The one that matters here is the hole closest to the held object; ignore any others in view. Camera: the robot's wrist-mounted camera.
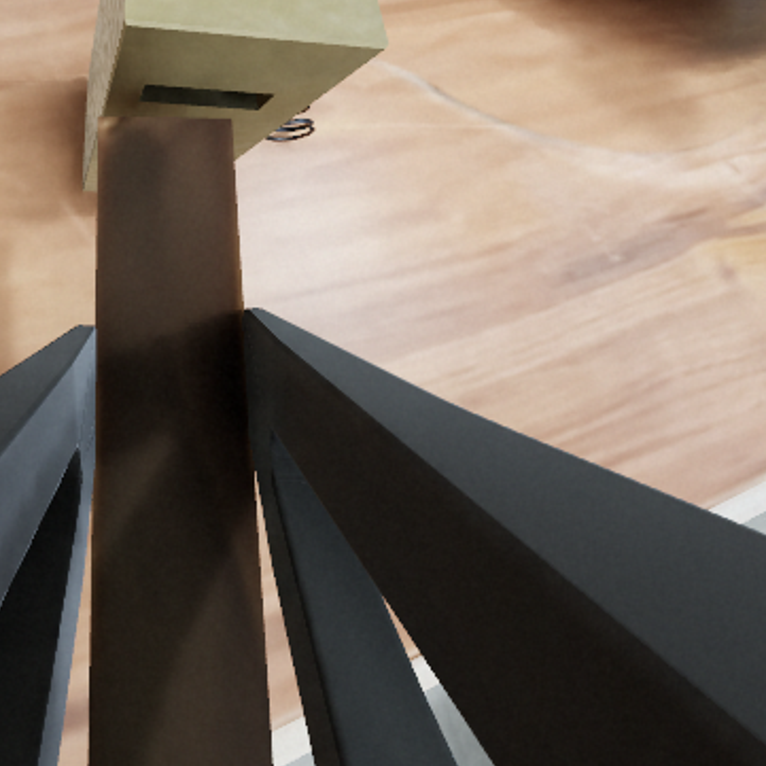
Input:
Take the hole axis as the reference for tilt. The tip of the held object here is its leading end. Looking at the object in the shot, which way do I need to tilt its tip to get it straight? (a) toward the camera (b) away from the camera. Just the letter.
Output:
b
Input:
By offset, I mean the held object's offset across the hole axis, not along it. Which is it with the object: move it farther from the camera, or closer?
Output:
Move it farther from the camera, 2.5 mm.
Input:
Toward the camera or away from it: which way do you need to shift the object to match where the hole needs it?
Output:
Away
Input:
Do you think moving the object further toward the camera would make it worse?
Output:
Yes
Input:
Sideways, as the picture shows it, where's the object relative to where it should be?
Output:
Too far left
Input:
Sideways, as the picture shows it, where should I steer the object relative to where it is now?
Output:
Further right
